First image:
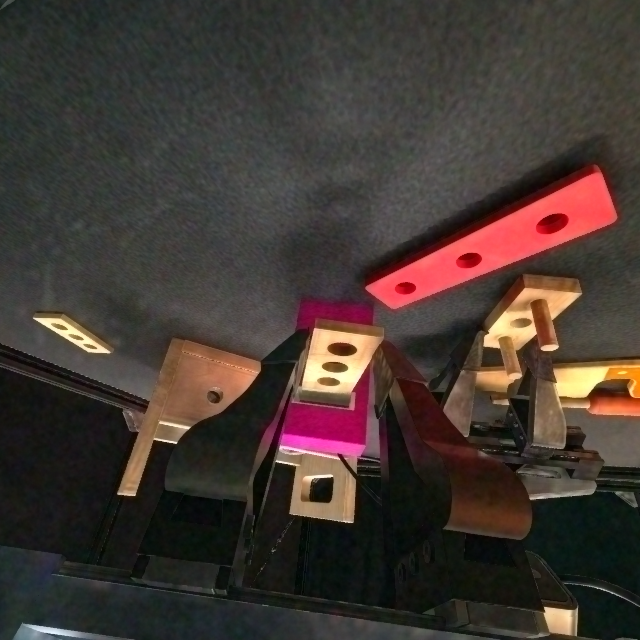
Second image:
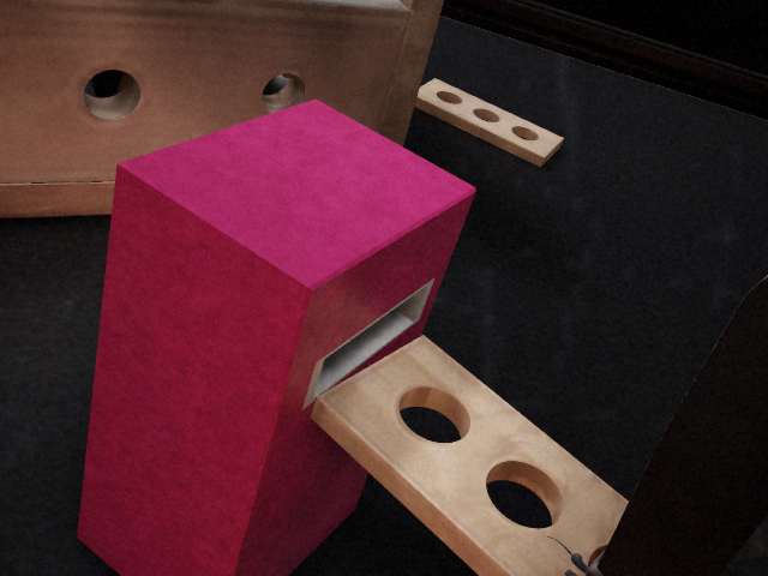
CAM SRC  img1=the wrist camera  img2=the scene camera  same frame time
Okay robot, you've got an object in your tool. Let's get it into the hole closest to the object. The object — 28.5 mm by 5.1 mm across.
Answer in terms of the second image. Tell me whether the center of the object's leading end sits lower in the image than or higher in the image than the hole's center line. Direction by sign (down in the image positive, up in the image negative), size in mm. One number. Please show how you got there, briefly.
Leading end at [369, 373], hole at [373, 339]
Gap along the axis ≈ 1.9 mm
Pushed straight in, it lands at [360, 367]
Its miss has a component of 30.9 px down in the image
Scale that way ≈ 5.71 px/mm
Offset = 30.9 / 5.71 = 5.4 mm
Answer: 5.4

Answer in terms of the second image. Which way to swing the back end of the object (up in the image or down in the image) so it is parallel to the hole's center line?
up

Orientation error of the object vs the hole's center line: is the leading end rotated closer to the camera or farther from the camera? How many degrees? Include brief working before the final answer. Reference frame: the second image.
Leading end at [369, 373]
30 mm back along its center line: [499, 486]
If it were straight, that would be at [513, 470]
The difference has a component of 1.7 px closer to the camera
At about 0.65 px/mm, that's 1.7 / 0.65 = 2.6 mm
Its back end leans asin(2.6 / 30) = 5° that way, so its leading end points farther from the camera
Answer: 5° farther

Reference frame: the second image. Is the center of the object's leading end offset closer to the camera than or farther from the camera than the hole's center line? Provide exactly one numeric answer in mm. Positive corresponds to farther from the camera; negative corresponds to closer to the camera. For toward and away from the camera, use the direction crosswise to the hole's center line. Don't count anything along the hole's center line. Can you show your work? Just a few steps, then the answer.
The second image: leading end at [369, 373], hole at [373, 339]
The first image: leading end at [326, 386], hole at [322, 397]
Let g be the gap along the axis, d the offset away from the second image's camera, and s the offset downward in the second image
s ≈ 5.4 mm
In the second image it looks 2.6 mm out along the axis: 0.95 g + 0.31 d - 0.01 s = 2.6
In the first image it looks 5.9 mm out along the axis: 0.3 g + 0.74 d + 0.6 s = 5.9
Solving: g = 1.9 mm, d = 2.8 mm
Answer: 2.8

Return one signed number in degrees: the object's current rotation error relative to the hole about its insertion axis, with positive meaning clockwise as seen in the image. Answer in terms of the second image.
-2

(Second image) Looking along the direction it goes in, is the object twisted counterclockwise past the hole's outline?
Yes.
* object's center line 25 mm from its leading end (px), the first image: [332, 369]
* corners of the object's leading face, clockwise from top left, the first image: [302, 379], [350, 385], [350, 394], [301, 387]
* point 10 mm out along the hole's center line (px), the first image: [322, 391]
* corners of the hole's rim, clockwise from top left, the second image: [324, 359], [427, 285], [413, 322], [311, 400]
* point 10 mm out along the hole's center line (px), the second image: [420, 369]
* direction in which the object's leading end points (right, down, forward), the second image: [-0.71, -0.57, 0.41]
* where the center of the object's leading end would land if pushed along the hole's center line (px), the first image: [326, 387]
